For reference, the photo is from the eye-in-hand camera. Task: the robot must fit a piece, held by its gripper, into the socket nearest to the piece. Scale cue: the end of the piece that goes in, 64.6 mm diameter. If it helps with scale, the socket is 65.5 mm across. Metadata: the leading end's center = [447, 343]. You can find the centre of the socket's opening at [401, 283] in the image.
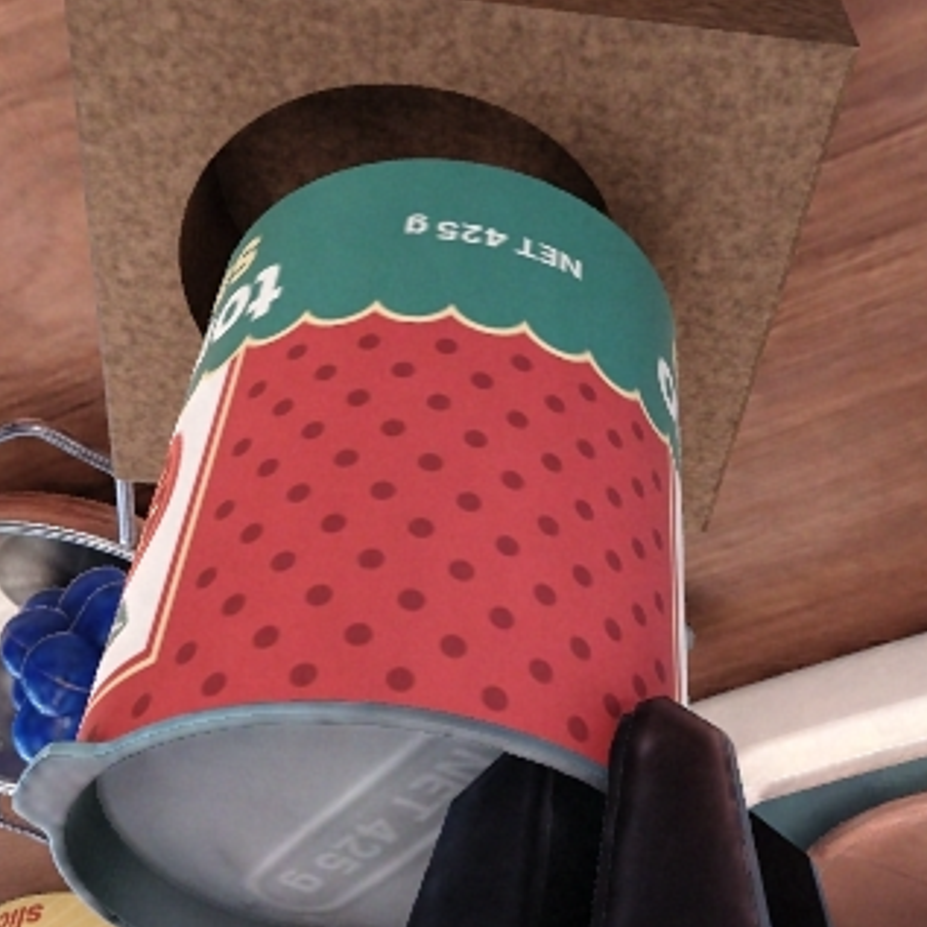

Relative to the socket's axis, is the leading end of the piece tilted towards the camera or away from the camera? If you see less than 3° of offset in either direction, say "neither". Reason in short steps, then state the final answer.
Leading end at [447, 343]
50 mm back along its center line: [408, 632]
If it were straight, that would be at [430, 611]
The difference has a component of 23.9 px away from the camera
At about 5.6 px/mm, that's 23.9 / 5.6 = 4.3 mm
Its tail end leans asin(4.3 / 50) = 5° that way, so its leading end points towards the camera
=> Towards
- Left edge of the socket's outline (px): [179, 262]
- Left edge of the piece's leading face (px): [220, 315]
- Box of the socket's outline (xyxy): [178, 84, 622, 445]
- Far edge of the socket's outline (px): [390, 445]
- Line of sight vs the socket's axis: 36°
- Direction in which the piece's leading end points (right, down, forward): [0.06, -0.73, 0.68]
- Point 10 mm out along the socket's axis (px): [397, 324]
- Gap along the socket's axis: 12.8 mm
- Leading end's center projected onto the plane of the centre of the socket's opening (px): [450, 290]
